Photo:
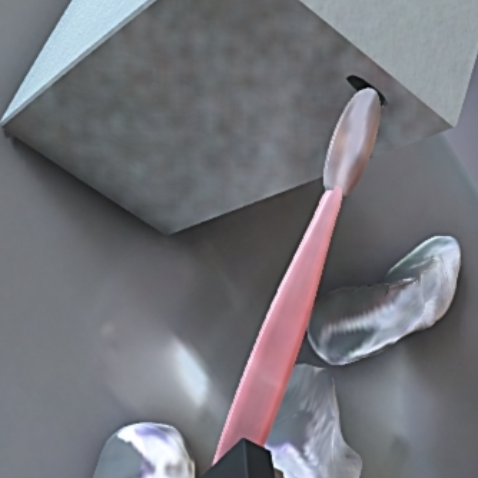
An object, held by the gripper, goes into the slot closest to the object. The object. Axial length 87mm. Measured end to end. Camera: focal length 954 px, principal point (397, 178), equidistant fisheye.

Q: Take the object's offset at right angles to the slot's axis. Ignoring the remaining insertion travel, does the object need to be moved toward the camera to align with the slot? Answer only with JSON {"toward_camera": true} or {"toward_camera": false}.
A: {"toward_camera": false}

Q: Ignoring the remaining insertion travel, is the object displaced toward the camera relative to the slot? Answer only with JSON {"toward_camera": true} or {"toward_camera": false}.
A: {"toward_camera": true}

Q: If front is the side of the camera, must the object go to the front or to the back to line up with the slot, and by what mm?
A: To the back, 2.1 mm.

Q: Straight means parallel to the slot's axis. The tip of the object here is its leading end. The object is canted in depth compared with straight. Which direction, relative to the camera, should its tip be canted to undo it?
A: Away from the camera

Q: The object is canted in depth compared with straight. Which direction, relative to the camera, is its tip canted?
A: Toward the camera

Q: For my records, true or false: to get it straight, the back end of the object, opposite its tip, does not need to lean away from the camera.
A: True
